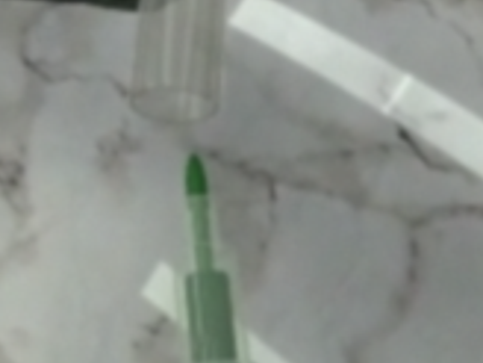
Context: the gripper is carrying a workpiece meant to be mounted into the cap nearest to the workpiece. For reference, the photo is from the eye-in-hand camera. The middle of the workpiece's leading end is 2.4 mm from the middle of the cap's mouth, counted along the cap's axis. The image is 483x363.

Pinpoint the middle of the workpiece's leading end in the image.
[193, 153]
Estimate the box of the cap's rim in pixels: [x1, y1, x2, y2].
[136, 90, 212, 120]
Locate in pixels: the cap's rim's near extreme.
[174, 90]
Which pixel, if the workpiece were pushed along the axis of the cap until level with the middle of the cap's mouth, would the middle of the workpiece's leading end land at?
[194, 135]
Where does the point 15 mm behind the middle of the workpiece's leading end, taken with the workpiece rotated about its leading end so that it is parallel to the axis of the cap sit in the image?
[185, 271]
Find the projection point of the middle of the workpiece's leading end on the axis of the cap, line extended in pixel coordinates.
[172, 125]
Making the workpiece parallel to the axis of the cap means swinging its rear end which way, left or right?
left
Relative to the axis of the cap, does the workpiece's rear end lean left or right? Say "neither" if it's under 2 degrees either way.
right
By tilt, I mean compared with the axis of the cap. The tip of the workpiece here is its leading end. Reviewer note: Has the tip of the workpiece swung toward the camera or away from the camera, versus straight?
The tip has swung 5.0° away from the camera.
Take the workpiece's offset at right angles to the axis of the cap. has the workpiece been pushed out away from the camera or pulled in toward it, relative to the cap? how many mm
pushed out away from the camera, 9 mm
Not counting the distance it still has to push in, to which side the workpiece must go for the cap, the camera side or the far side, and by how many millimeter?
To the camera side, 9 mm.
